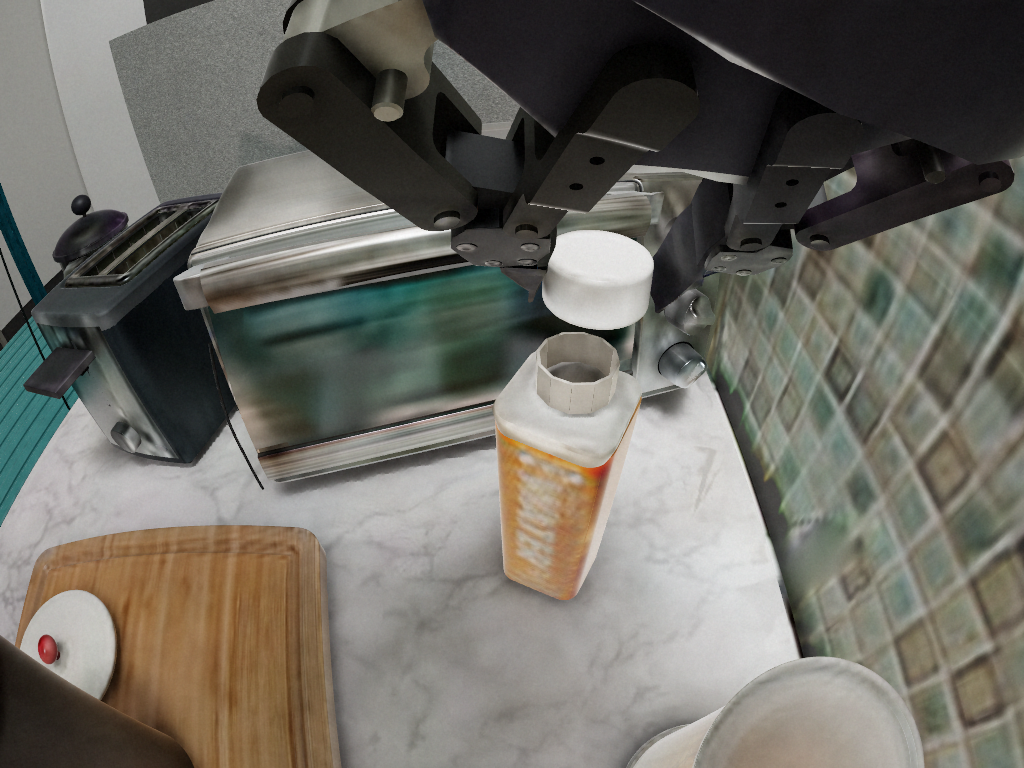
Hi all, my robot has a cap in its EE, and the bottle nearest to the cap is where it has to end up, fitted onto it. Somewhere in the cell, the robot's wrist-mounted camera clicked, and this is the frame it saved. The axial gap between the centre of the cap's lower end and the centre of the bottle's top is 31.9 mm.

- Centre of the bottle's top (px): (578, 357)
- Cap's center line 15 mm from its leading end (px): (599, 266)
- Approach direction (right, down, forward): [0.00, 0.73, 0.68]
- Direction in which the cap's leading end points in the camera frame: [0.00, 0.73, 0.69]
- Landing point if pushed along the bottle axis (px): (587, 360)
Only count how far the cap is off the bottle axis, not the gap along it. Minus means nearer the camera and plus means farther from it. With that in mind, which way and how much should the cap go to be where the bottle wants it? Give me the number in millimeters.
+2 mm
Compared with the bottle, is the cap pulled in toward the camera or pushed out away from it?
Pulled in
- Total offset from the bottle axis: 5 mm
